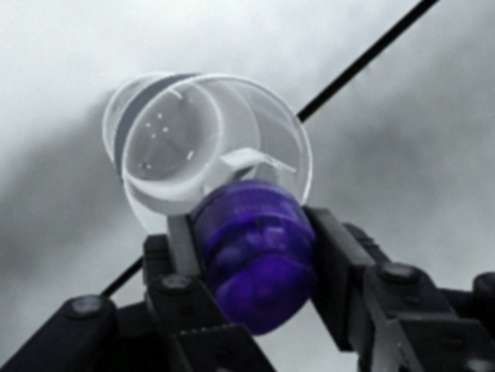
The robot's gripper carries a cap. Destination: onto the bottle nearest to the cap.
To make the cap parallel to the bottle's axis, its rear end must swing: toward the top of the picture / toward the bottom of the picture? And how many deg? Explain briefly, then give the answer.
Leading end at (245, 230)
20 mm back along its center line: (260, 274)
If it were straight, that would be at (268, 252)
The difference has a component of 23.1 px toward the bottom of the picture
At about 3.94 px/mm, that's 23.1 / 3.94 = 5.9 mm
Its rear end leans asin(5.9 / 20) = 17° that way, so its leading end points toward the top of the picture
Answer: 17° up

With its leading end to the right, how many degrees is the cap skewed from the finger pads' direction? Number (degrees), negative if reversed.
0

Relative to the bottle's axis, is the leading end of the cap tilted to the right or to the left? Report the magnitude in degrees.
4° right

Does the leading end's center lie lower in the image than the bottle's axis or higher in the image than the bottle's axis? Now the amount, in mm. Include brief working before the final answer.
Leading end at (245, 230), bottle at (261, 200)
Gap along the axis ≈ 15.0 mm
Pushed straight on, it lands at (230, 217)
Its miss has a component of 16.2 px toward the bottom of the picture
Scale that way ≈ 3.28 px/mm
Offset = 16.2 / 3.28 = 4.9 mm
Answer: 4.9 mm lower

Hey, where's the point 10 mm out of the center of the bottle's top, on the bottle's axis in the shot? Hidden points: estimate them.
(272, 208)

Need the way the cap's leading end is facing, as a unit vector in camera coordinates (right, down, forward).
[0.01, -0.49, 0.87]

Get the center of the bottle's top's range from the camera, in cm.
18.3 cm
